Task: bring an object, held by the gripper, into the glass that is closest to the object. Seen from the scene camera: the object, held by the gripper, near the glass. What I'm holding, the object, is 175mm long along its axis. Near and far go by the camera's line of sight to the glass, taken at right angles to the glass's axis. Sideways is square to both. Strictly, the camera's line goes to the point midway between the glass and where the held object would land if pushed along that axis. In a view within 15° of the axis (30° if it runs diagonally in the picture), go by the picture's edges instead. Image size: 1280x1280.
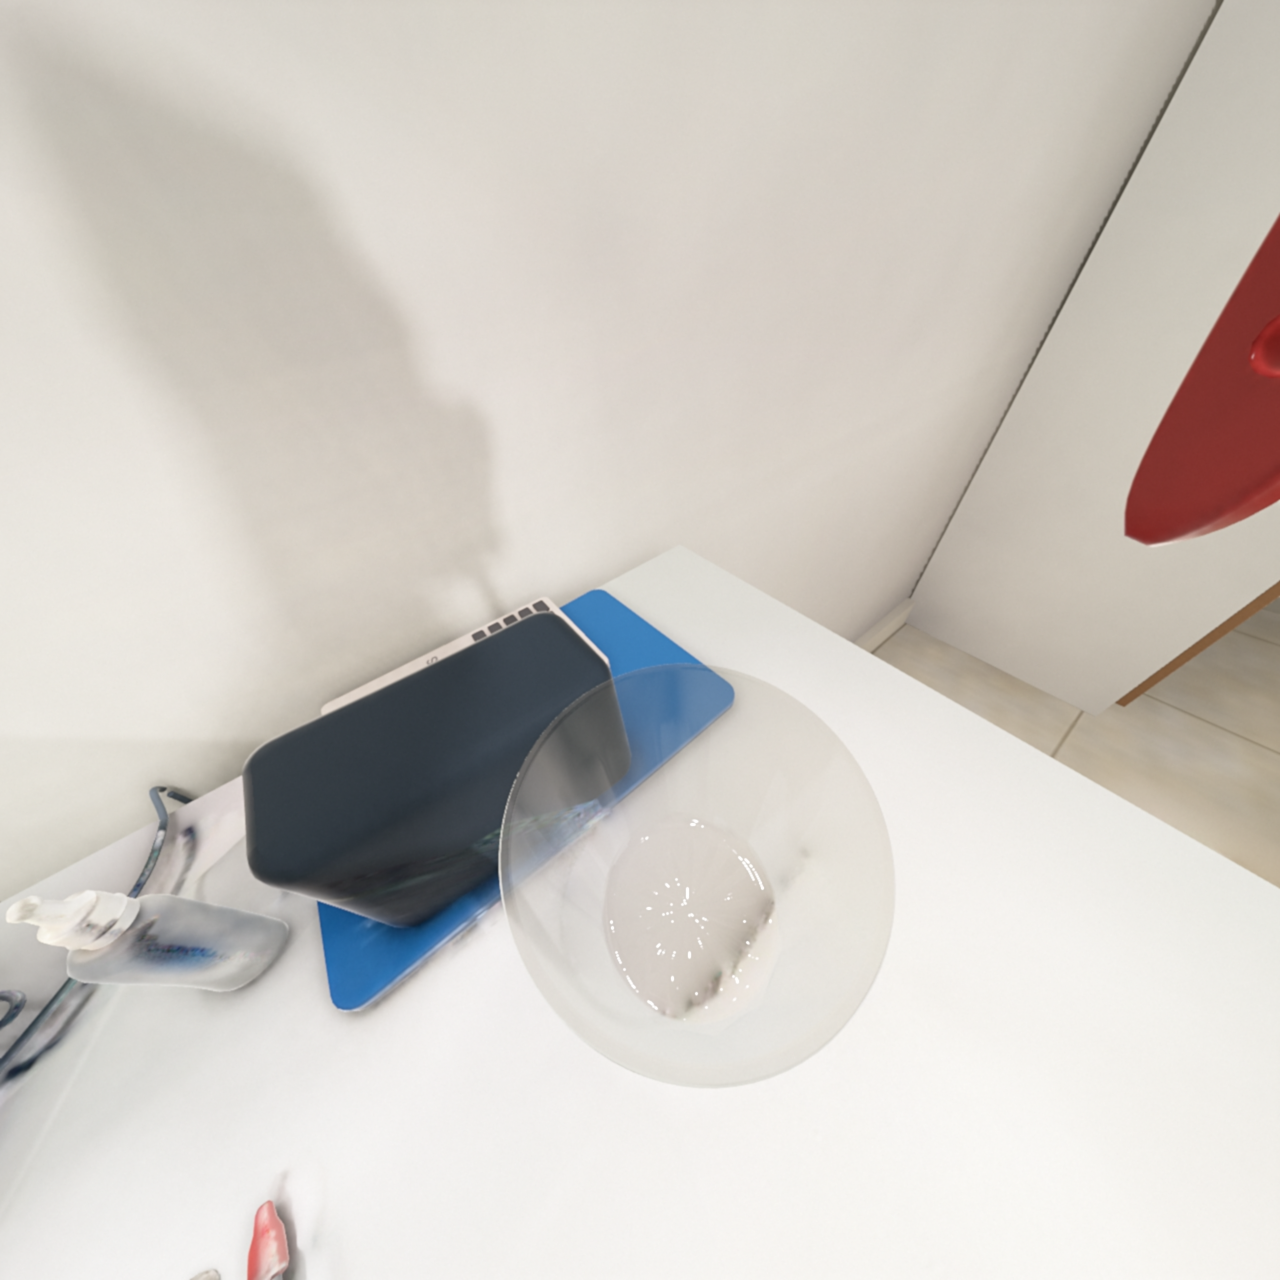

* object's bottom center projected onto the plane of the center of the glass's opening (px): (888, 813)
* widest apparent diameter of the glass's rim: 403 px
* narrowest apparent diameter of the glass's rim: 369 px
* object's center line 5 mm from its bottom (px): (1206, 481)
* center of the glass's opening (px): (684, 802)
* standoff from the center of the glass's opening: 0.0647 m
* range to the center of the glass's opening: 9.3 cm
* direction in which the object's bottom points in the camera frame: [0.12, 0.72, 0.68]
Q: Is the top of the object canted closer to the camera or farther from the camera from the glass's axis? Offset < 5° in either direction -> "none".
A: none
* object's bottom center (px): (1156, 538)
